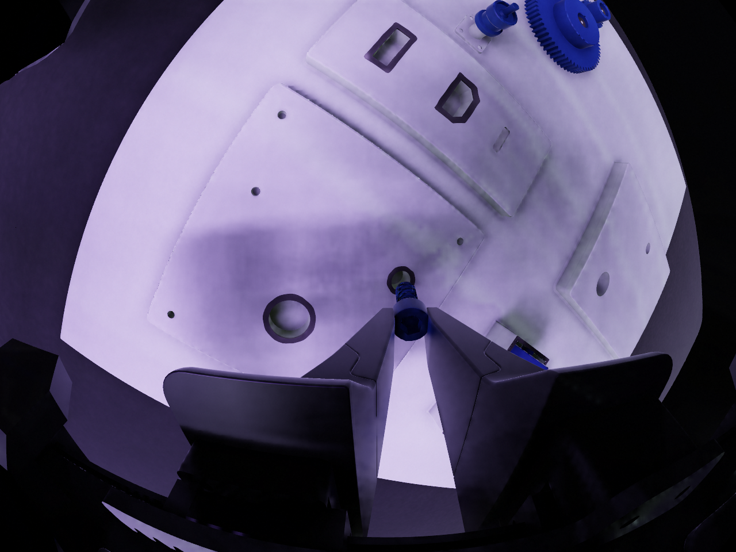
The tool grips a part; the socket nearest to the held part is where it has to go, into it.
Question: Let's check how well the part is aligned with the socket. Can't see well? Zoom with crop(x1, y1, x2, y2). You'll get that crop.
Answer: crop(390, 250, 490, 350)
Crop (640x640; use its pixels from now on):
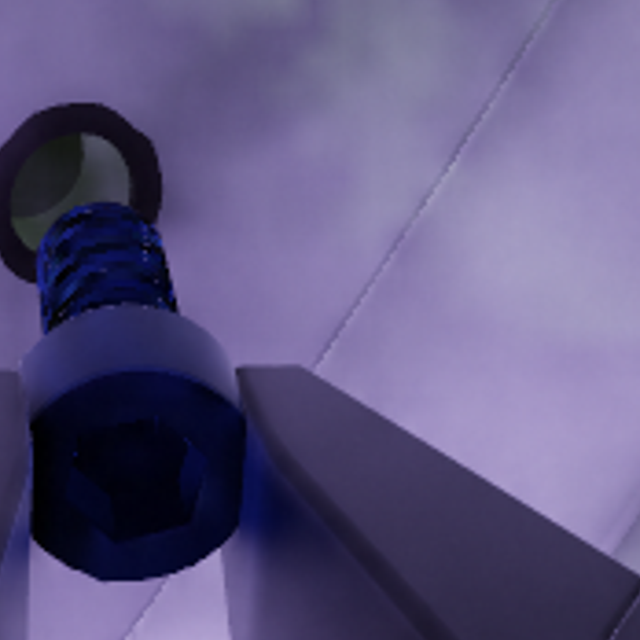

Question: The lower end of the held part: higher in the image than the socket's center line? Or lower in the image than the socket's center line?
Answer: lower

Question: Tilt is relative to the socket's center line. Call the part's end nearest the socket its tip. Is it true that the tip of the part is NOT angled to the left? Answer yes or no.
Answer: yes

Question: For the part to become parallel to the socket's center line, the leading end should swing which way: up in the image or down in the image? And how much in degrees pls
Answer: down, 5.3°
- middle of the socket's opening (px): (73, 198)
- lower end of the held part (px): (99, 257)
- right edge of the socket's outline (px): (135, 193)
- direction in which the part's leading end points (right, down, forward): [0.04, -0.36, 0.93]
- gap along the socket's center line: 4 mm
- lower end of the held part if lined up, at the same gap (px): (96, 217)
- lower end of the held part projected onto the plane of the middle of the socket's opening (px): (76, 237)
